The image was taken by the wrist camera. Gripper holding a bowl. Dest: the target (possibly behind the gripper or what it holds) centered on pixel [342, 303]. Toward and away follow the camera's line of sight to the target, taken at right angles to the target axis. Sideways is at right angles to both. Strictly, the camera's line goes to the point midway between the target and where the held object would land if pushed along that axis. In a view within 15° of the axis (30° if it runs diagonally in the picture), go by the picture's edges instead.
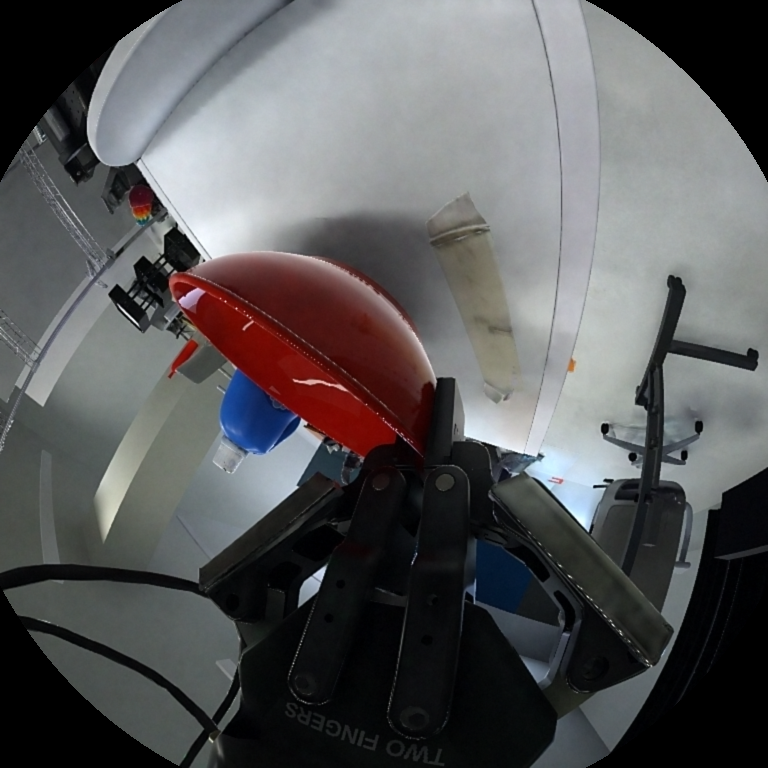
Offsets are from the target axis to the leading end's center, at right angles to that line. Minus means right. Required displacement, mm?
9.8 mm
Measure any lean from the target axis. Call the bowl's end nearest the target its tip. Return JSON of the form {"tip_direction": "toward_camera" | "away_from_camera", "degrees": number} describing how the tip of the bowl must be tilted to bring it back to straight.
{"tip_direction": "away_from_camera", "degrees": 5}
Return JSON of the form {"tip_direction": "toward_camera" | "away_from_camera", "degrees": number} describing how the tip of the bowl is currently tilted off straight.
{"tip_direction": "toward_camera", "degrees": 5}
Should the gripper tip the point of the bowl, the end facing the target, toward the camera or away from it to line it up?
Away from it
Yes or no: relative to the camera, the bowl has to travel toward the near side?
No
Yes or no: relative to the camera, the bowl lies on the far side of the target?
No
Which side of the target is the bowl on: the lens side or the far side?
the lens side
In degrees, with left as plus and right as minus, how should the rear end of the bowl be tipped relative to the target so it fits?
-3°
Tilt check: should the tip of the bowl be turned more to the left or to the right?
left
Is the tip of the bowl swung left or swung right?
It's swung right.
